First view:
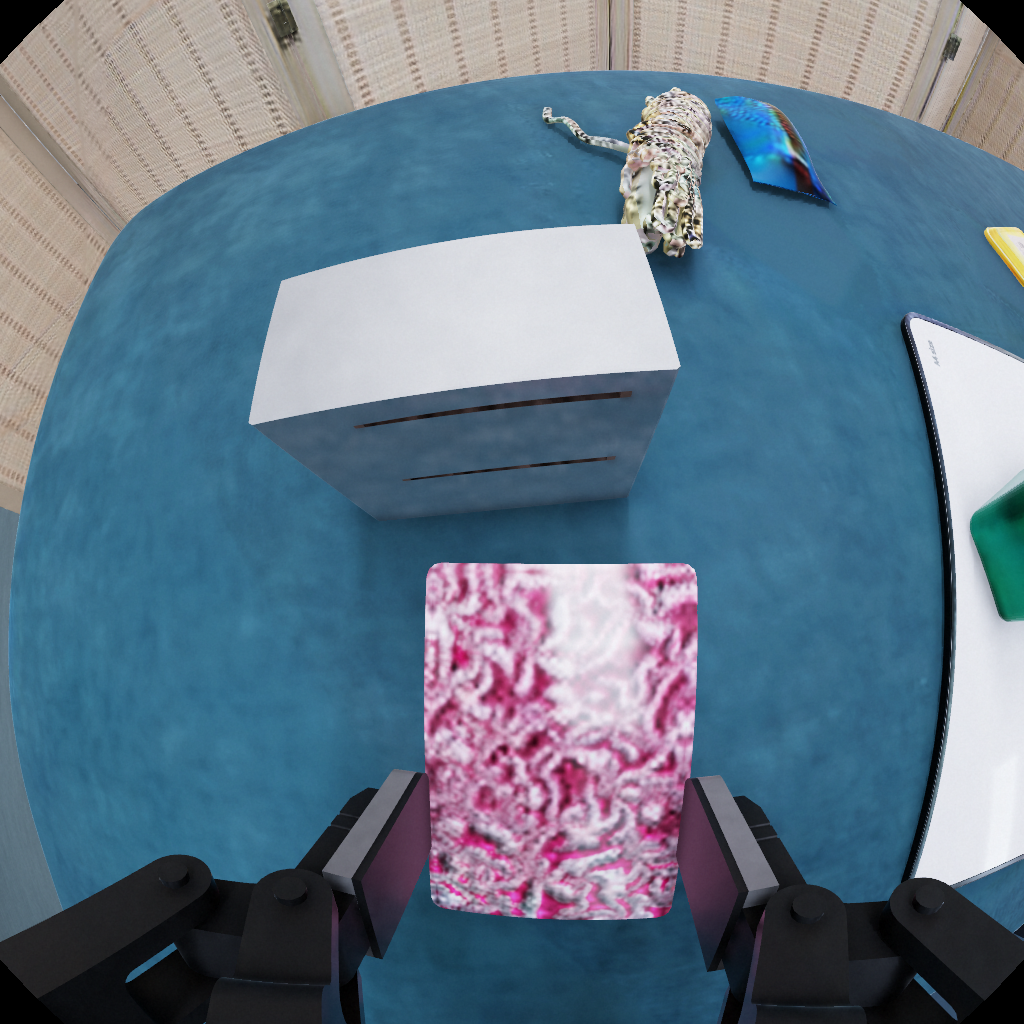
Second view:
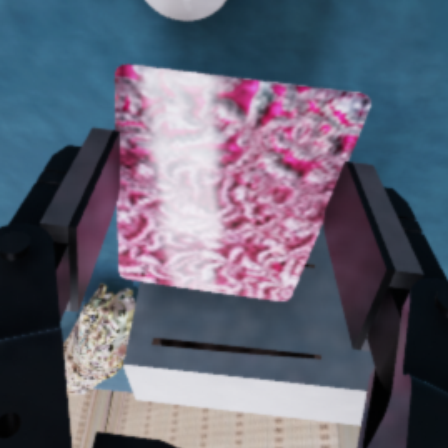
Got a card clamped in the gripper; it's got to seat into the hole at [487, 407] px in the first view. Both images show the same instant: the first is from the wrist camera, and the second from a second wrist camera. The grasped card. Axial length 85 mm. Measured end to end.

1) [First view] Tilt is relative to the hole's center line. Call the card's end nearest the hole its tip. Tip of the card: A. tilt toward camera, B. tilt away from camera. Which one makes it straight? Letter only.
B
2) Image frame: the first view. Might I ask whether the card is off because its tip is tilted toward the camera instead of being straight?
Yes
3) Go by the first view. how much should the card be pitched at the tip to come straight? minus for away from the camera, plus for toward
-7°
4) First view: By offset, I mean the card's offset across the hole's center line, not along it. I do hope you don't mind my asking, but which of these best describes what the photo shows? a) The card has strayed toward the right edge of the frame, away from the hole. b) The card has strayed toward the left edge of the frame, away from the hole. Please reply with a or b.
a
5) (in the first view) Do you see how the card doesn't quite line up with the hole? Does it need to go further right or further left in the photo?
It needs to go further left.
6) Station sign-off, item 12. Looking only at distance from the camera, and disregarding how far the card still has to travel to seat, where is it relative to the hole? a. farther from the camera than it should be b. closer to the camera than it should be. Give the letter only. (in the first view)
a
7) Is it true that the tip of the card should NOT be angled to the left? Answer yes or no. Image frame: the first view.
no
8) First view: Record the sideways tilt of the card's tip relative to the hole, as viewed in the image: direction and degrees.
Right, 5°
